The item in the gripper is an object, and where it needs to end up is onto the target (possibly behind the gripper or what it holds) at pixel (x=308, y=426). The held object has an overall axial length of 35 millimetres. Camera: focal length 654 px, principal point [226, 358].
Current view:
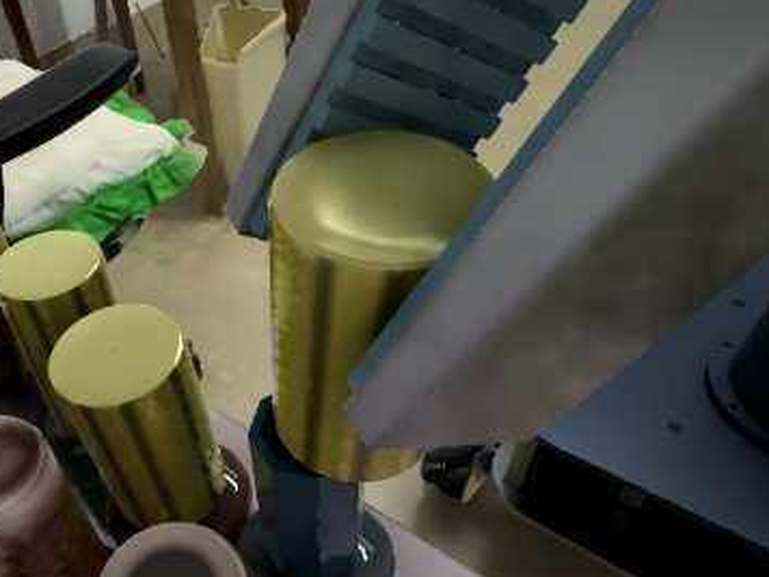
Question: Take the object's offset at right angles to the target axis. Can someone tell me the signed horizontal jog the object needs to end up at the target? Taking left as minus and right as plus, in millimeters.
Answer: -5.9 mm

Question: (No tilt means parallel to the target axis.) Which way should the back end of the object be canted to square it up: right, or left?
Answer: It should be canted left.

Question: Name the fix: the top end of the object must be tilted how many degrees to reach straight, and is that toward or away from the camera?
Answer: 4 degrees away from the camera

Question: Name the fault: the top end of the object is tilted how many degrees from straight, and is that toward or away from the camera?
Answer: 4 degrees toward the camera
